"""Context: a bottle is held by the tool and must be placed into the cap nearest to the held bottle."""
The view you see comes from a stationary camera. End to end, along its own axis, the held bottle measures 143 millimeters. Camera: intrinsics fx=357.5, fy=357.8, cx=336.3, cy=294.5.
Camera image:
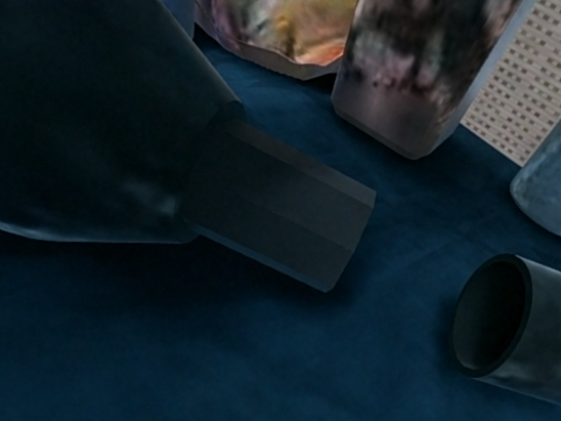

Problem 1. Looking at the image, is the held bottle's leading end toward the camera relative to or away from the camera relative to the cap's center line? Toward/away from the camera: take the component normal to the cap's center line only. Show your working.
Leading end at (350, 244), cap at (484, 314)
Gap along the axis ≈ 32.0 mm
Pushed straight in, it lands at (490, 293)
Its miss has a component of 2.4 px away from the camera
Scale that way ≈ 2.6 px/mm
Offset = 2.4 / 2.6 = 0.9 mm
Final answer: Away

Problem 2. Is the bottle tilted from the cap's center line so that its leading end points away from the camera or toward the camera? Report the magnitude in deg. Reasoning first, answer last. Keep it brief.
If it were straight, the bottle would be seen about 81° from end-on
It's seen about 84° from end-on
Its tail end leans 84 - 81 = 3° away from the camera, so its leading end points toward the camera
Final answer: Toward, 3°

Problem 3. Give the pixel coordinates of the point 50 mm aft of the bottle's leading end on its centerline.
(105, 122)

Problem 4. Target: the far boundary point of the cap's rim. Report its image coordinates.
(459, 304)

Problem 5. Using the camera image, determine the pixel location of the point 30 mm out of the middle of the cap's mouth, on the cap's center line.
(352, 269)

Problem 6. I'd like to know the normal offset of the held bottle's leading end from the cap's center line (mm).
4.7 mm
